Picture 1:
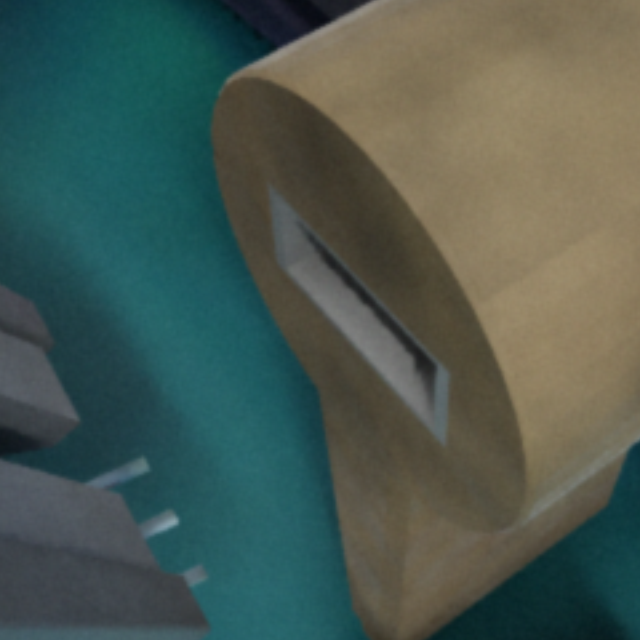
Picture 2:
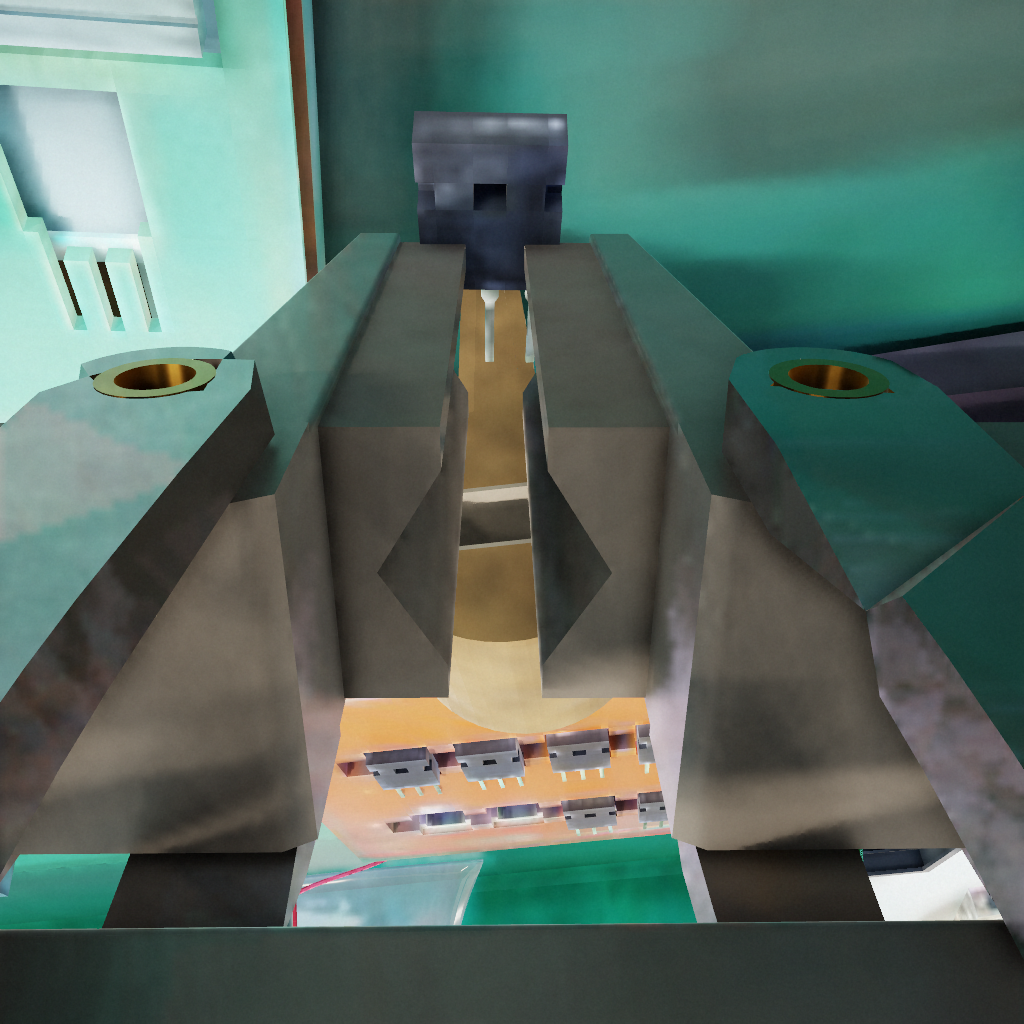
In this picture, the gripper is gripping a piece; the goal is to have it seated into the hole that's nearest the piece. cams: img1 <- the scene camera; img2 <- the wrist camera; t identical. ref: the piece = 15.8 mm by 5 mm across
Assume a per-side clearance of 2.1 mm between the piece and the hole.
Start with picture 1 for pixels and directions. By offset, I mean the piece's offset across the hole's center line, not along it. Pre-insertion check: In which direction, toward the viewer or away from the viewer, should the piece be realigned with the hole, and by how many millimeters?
Toward the viewer, 12 mm
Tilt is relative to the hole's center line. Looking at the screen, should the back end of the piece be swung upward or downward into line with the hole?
downward
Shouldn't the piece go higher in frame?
Yes
